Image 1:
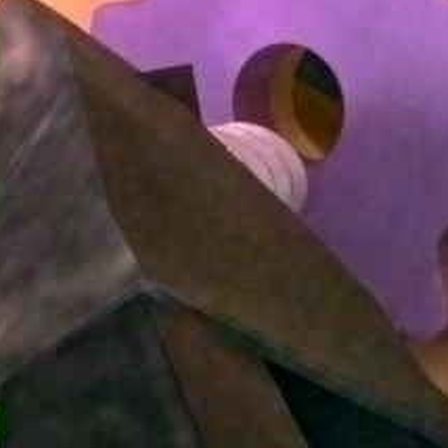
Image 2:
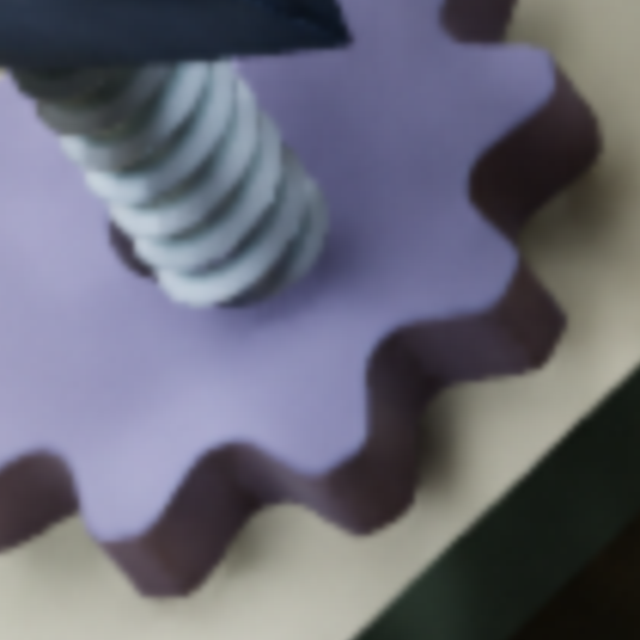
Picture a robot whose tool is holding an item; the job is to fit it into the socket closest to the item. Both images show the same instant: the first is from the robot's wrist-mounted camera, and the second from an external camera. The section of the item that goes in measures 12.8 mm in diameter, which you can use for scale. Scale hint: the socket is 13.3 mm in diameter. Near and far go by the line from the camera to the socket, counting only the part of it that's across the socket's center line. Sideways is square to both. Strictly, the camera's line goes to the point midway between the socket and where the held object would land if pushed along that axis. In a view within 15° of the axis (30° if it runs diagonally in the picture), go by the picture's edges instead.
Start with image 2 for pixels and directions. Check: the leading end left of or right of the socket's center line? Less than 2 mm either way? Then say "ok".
ok
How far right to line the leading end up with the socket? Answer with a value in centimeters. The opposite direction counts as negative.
-0.13
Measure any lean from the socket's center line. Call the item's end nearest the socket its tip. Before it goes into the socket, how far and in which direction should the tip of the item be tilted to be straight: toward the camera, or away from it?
2° away from the camera
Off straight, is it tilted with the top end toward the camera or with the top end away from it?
Top away
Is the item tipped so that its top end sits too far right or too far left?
right
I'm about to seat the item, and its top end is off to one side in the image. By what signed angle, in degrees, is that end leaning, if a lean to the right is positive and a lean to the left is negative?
2°
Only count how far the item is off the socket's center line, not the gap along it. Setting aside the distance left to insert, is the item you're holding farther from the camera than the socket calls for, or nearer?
Nearer
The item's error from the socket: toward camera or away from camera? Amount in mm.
Toward camera, 7.7 mm.
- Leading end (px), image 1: (263, 174)
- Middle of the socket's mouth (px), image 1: (286, 105)
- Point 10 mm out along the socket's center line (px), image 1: (238, 112)
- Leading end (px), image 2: (257, 244)
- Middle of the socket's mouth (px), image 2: (194, 197)
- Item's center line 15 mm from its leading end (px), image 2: (167, 118)
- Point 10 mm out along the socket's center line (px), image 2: (132, 120)
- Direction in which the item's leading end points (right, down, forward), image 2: [0.44, 0.58, 0.68]
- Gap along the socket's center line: 0.08 cm
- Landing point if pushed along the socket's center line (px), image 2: (261, 250)
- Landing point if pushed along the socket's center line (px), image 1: (266, 173)
